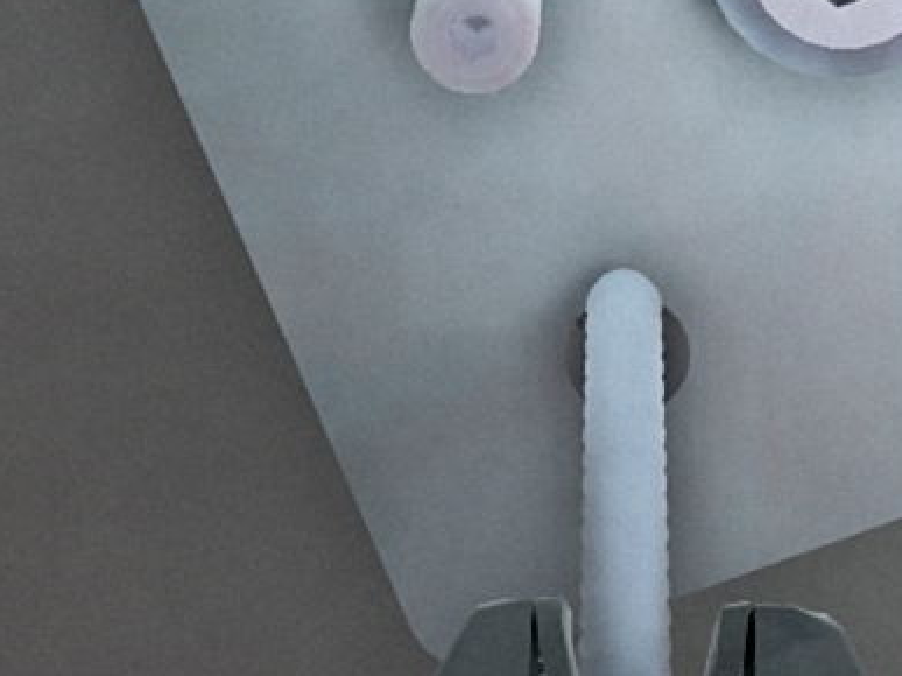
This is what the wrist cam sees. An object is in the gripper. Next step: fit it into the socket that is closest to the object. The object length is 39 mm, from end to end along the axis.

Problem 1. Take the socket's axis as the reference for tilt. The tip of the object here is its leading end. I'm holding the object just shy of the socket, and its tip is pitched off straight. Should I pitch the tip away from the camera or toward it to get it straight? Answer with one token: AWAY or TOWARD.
AWAY
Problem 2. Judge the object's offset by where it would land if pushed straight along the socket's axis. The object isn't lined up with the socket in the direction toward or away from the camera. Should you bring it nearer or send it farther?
Farther
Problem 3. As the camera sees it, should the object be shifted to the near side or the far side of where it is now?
the far side
